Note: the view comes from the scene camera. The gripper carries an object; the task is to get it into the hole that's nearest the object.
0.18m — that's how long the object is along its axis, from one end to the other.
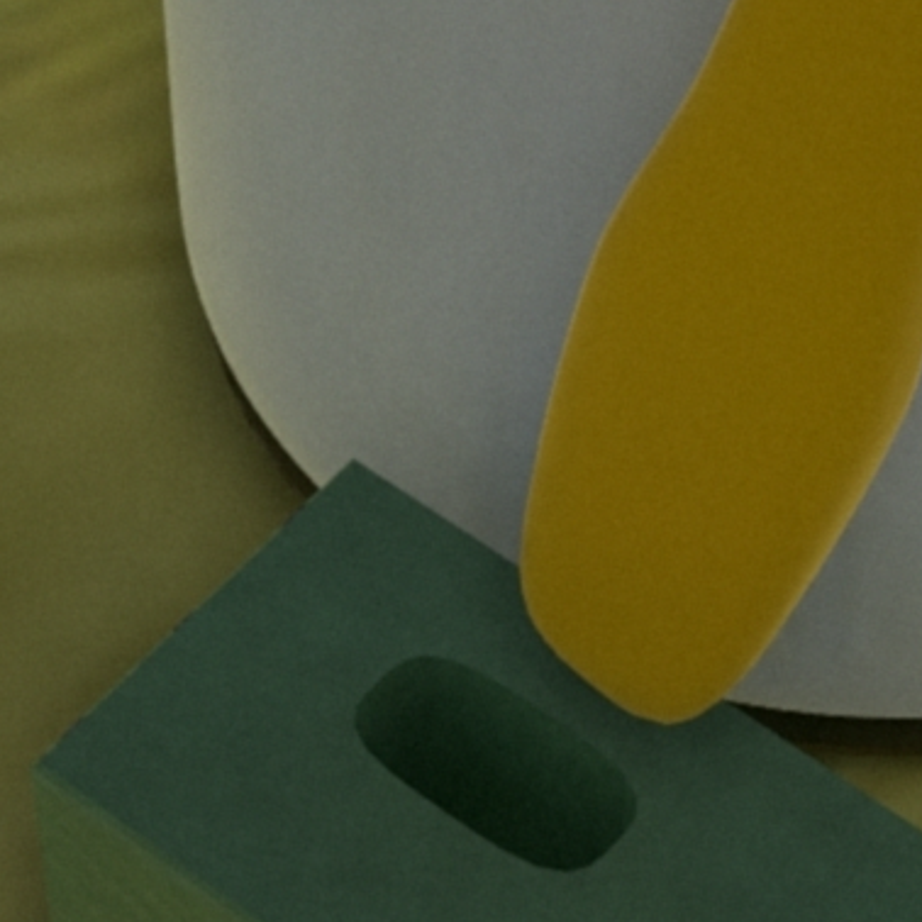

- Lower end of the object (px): (610,665)
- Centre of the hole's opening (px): (494,761)
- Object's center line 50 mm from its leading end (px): (763,299)
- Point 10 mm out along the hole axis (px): (495,683)
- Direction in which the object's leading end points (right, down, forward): [-0.12, 0.47, 0.87]
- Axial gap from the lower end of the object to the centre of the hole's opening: 7 mm
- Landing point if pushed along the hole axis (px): (607,722)

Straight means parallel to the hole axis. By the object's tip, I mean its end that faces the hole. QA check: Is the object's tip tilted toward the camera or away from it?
The tip is tilted 7° away from the camera.

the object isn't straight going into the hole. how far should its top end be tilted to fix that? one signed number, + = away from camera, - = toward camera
+7°

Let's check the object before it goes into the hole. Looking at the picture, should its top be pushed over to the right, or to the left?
Left

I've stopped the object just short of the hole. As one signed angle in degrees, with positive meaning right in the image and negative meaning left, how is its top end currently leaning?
10°

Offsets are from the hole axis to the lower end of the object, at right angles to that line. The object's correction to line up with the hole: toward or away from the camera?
Toward
